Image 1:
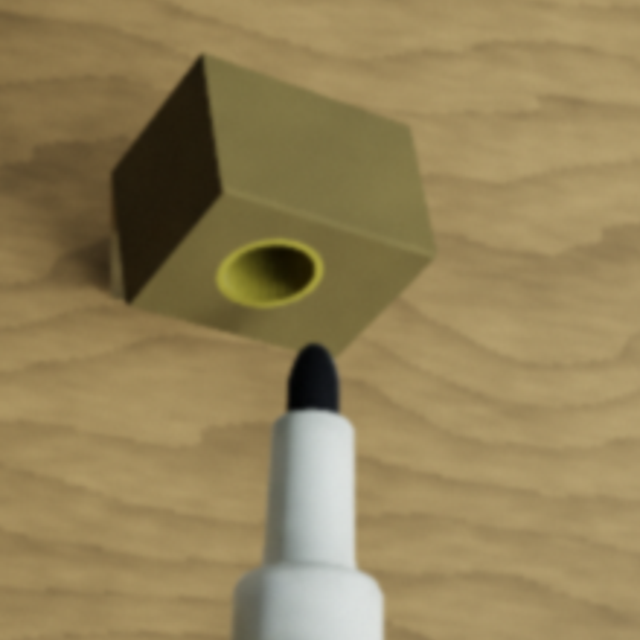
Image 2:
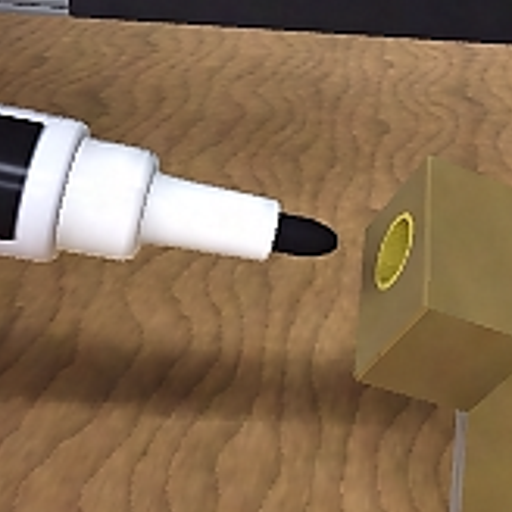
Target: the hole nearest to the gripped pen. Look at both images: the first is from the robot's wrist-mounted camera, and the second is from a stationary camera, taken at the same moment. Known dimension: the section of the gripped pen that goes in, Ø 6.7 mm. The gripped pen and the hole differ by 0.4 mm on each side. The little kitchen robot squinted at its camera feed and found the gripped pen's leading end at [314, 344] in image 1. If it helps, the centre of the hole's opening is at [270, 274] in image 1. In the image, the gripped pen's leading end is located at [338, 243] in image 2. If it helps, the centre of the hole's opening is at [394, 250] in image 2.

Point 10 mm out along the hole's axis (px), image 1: [285, 373]
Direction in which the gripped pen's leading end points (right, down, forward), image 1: [0.02, -0.94, 0.34]
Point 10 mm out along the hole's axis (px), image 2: [312, 222]
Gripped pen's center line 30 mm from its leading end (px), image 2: [46, 187]
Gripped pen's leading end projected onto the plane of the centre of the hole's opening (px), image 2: [397, 263]
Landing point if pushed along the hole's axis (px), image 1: [303, 273]

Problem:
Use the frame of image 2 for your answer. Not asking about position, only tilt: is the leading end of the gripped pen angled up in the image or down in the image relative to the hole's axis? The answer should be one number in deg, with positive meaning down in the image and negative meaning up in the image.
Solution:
-8

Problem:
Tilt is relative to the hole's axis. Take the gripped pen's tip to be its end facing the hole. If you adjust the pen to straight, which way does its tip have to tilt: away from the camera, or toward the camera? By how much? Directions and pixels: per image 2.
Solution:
Away from the camera, 12 degrees

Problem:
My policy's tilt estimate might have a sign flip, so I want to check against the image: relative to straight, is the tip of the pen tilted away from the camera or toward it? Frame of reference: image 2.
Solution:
The tip is tilted toward the camera.

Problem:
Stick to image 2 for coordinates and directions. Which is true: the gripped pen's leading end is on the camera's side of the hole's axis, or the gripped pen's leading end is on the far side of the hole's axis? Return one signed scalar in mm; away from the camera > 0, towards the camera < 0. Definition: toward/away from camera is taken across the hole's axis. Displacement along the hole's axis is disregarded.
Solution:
-2.5

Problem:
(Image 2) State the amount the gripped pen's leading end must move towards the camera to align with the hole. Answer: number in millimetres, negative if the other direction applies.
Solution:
-2.5

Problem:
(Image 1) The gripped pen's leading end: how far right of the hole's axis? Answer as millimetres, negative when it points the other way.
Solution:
2.7

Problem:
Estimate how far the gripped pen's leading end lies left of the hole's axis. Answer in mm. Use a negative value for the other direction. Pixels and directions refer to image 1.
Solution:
-2.7

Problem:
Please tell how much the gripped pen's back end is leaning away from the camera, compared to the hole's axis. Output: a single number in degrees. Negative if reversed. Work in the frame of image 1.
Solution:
10

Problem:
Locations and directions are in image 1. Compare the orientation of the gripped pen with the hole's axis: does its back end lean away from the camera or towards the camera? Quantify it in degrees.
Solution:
Away, 10 degrees
